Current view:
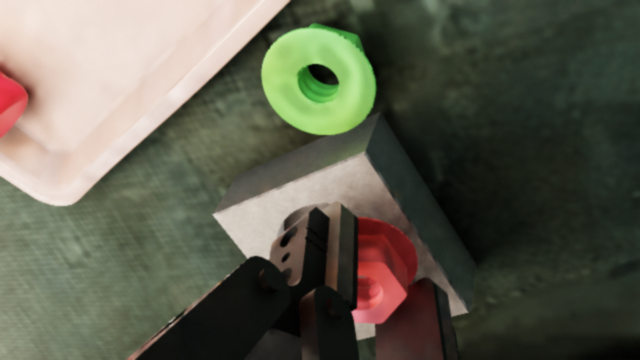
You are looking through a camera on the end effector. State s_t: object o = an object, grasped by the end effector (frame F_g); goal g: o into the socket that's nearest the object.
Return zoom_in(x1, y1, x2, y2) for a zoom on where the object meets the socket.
zoom_in(220, 40, 540, 360)
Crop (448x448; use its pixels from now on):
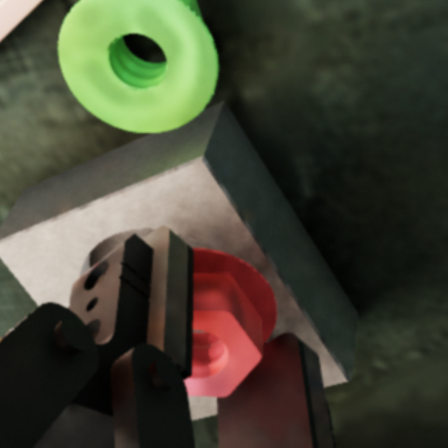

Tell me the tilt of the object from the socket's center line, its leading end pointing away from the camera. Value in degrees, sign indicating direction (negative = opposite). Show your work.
Leading end at [196, 309]
10 mm back along its center line: [194, 343]
If it were straight, that would be at [185, 342]
The difference has a component of 1.5 px toward the camera
At about 3.58 px/mm, that's 1.5 / 3.58 = 0.4 mm
Its rear end leans asin(0.4 / 10) = 2° that way, so its leading end points away from the camera
=> 2

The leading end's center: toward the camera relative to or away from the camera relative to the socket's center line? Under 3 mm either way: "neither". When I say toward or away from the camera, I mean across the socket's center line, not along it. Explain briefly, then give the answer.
Leading end at [196, 309], socket at [163, 300]
Gap along the axis ≈ 9.5 mm
Pushed straight in, it lands at [205, 280]
Its miss has a component of 32.2 px toward the camera
Scale that way ≈ 3.4 px/mm
Offset = 32.2 / 3.4 = 9.5 mm
=> Toward
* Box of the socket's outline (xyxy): [79, 229, 251, 364]
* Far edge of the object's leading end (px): [177, 364]
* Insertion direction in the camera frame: [0.25, -0.56, 0.79]
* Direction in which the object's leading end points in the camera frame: [0.08, -0.57, 0.81]
